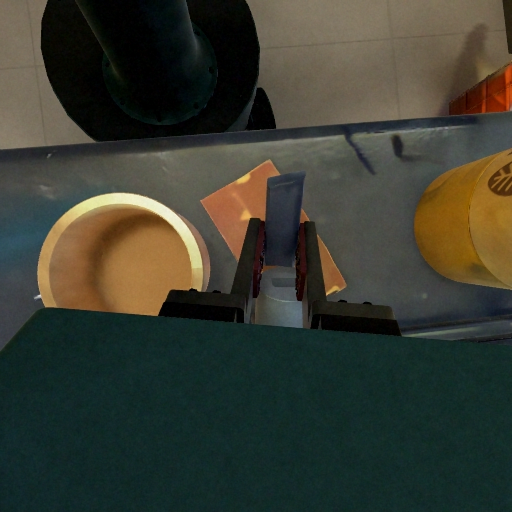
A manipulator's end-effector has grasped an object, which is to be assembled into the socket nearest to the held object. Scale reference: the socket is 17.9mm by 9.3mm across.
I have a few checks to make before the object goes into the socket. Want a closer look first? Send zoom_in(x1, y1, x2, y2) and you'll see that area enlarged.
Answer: zoom_in(200, 150, 410, 360)
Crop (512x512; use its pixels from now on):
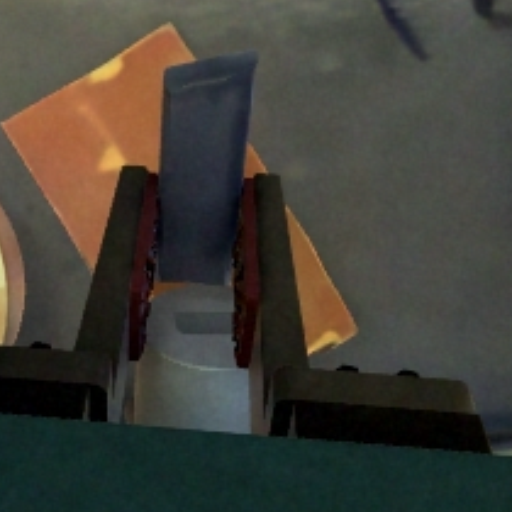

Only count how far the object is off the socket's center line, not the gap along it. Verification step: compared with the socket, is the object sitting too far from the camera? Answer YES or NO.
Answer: NO

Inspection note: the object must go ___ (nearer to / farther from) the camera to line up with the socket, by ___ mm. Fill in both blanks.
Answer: Farther from, 4 mm

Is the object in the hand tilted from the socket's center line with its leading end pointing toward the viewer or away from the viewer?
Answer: Away

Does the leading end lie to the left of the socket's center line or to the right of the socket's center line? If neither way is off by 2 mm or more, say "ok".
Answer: Left

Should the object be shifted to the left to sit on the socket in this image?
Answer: No

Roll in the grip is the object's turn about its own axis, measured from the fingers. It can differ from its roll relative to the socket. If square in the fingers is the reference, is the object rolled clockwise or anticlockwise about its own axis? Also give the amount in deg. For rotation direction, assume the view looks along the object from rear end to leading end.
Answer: 0 deg

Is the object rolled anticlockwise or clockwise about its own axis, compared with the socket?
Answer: Clockwise
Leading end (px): (192, 277)
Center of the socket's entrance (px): (214, 323)
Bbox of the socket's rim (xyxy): [173, 311, 256, 334]
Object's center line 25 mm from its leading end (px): (200, 181)
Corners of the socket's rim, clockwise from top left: (173, 312), (249, 311), (256, 334), (177, 334)
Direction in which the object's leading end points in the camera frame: [-0.02, 0.78, 0.62]
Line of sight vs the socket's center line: 57 deg
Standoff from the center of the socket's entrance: 14 mm
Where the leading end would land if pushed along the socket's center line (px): (188, 330)
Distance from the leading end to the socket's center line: 7 mm
